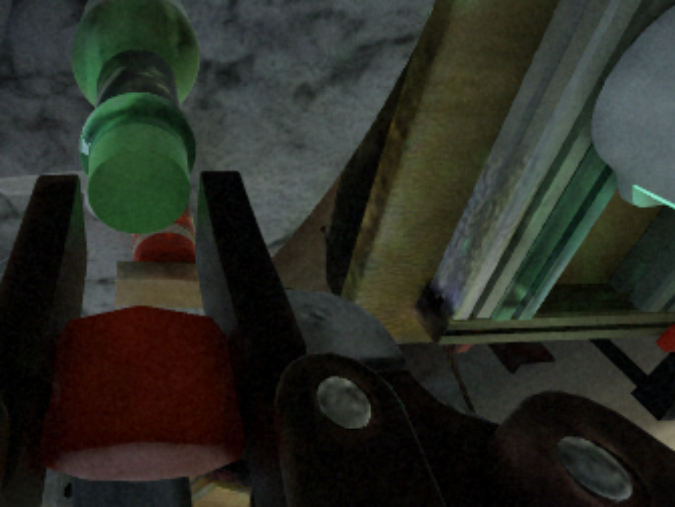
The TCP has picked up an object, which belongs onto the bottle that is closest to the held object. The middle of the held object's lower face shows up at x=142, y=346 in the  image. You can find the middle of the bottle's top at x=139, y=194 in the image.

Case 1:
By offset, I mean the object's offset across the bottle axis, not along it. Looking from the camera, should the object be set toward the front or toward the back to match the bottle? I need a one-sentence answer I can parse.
It should be set toward the back.

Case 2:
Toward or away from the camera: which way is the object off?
Toward the camera

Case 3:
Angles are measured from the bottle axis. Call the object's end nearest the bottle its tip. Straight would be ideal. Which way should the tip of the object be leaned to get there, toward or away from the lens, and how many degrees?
Away from the lens, 15°

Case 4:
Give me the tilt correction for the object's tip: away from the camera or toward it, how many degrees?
Away from the camera, 15°

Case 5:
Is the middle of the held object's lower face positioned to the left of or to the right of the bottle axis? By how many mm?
0 mm
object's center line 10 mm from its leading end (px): x=143, y=430
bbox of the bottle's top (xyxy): [87, 149, 191, 234]
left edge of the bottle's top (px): x=86, y=196
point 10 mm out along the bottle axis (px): x=140, y=225
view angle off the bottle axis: 36 degrees
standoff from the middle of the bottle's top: 38 mm
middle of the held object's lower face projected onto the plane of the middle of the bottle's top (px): x=138, y=188
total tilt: 15 degrees
